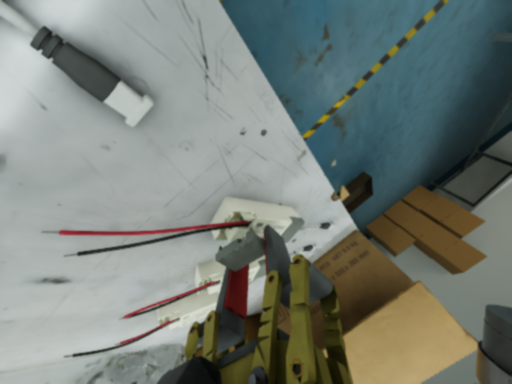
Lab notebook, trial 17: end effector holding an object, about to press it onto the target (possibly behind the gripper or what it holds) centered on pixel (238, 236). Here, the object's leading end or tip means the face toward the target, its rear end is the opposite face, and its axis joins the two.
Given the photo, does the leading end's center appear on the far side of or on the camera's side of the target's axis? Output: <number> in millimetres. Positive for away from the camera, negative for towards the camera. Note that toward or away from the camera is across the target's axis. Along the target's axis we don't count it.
-2.5
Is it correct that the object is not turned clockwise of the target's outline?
No
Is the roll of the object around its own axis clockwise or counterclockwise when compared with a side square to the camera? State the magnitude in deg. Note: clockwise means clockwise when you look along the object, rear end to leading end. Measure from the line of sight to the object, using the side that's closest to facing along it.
31° counterclockwise
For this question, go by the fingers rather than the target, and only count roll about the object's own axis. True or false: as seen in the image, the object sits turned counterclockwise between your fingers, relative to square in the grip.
False
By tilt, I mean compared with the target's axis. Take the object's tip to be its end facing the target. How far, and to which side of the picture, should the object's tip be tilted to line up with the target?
13° to the left
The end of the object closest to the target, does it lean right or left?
It leans right.
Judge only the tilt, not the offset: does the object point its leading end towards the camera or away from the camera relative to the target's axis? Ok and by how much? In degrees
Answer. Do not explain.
11° away
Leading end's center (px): [241, 241]
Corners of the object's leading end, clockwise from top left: [219, 245], [250, 226], [263, 237], [233, 255]
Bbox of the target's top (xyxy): [228, 229, 248, 243]
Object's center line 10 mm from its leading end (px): [243, 250]
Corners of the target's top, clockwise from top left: [238, 229], [248, 229], [239, 242], [228, 243]
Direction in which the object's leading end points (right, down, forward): [-0.18, -0.57, 0.80]
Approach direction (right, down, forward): [-0.44, -0.62, 0.65]
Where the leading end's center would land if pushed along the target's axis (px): [238, 234]
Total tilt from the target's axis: 17°
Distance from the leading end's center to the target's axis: 2.5 mm
